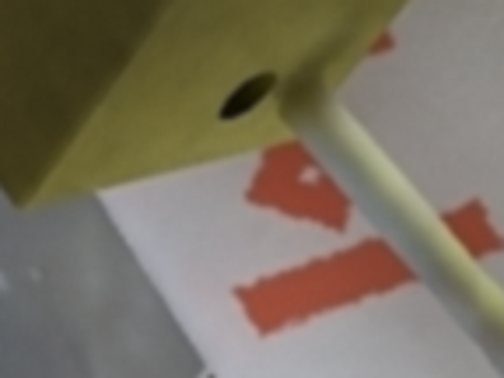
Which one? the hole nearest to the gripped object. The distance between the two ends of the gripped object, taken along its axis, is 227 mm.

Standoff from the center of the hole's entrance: 1 mm
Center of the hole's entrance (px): (247, 96)

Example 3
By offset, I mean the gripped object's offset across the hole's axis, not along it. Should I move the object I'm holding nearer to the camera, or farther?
I should move it nearer.

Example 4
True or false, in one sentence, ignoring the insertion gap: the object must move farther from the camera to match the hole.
False, it must not move farther from the camera.
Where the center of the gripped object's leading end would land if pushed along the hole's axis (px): (288, 84)

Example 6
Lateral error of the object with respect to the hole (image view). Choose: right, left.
Right

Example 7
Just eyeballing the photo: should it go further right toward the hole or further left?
It should go further left.

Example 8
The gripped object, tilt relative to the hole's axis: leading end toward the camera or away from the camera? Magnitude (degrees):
0 degrees
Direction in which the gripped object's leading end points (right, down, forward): [-0.64, -0.72, 0.25]
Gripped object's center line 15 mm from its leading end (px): (382, 195)
